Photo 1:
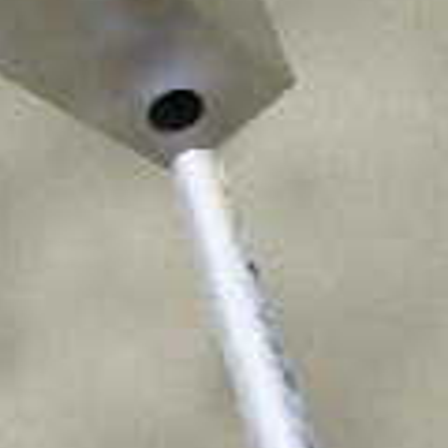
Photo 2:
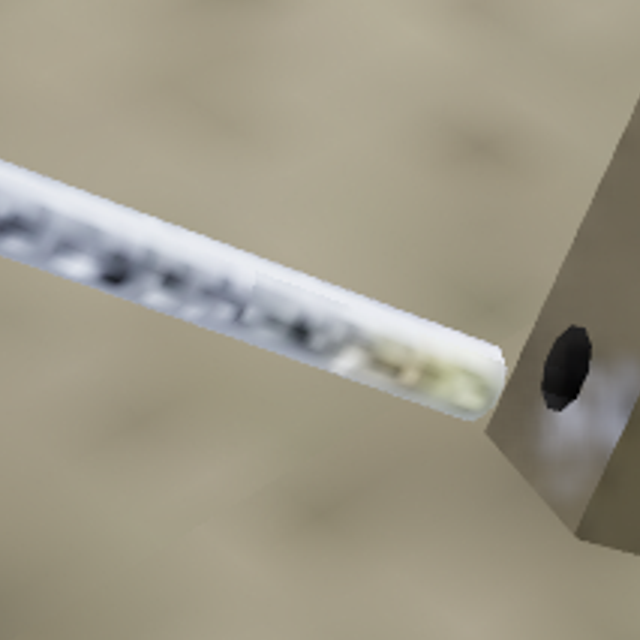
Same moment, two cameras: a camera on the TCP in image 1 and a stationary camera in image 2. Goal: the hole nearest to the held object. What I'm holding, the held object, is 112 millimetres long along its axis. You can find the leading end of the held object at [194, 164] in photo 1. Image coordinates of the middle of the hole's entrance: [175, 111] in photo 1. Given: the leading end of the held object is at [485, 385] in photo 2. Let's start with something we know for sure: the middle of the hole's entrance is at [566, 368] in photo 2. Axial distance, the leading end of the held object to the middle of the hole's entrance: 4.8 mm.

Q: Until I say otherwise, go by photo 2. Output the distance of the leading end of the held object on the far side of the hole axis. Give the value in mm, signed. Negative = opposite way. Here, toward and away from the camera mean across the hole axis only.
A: 3

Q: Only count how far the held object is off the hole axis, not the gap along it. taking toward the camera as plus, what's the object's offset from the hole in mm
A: -3 mm
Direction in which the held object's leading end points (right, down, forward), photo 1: [-0.24, -0.86, 0.45]
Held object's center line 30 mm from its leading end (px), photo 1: [260, 373]

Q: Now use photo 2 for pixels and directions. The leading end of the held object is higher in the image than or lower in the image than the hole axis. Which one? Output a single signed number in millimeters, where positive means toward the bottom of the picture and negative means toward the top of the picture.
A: 3

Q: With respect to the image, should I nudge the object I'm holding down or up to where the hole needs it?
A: up
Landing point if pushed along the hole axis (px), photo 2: [537, 400]

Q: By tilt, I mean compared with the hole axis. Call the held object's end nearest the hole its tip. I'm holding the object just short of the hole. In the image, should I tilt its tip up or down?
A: Up
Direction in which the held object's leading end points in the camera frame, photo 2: [0.73, 0.33, 0.60]
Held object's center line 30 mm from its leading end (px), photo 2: [142, 259]
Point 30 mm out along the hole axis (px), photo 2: [218, 264]
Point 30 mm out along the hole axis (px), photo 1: [248, 325]
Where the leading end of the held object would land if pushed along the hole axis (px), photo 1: [184, 134]

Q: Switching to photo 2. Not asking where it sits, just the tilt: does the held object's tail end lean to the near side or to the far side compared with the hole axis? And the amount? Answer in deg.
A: Near side, 2°

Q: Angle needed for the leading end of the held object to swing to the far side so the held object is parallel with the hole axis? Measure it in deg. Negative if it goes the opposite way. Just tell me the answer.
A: -2

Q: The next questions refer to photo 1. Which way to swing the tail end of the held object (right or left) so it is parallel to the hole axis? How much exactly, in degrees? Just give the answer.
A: Right, 1°
